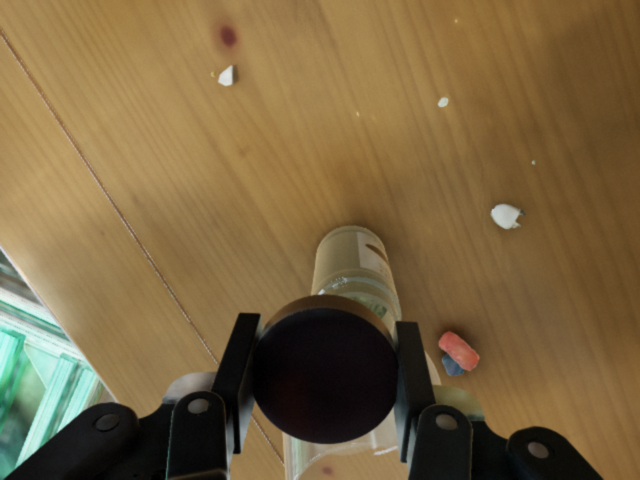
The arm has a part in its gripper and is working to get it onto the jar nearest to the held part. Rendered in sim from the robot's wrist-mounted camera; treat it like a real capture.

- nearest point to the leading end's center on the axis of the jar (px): (359, 406)
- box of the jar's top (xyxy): [309, 292, 400, 371]
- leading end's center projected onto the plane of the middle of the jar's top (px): (329, 295)
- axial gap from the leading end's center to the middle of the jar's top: 45 mm
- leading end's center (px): (325, 359)
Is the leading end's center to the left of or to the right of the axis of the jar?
left
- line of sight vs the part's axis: 28.5°
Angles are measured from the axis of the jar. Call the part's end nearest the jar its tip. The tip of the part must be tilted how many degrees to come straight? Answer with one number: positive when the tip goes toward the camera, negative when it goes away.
+5.8°
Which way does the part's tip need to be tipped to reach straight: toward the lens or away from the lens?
Toward the lens, by 5.8°.
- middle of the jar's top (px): (355, 333)
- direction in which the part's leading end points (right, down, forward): [0.05, -0.24, 0.97]
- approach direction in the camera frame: [0.04, -0.33, 0.94]
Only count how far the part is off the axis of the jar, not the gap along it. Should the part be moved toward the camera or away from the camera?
away from the camera
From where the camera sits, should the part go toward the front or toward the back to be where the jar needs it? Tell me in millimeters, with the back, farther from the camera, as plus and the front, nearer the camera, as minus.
+18 mm
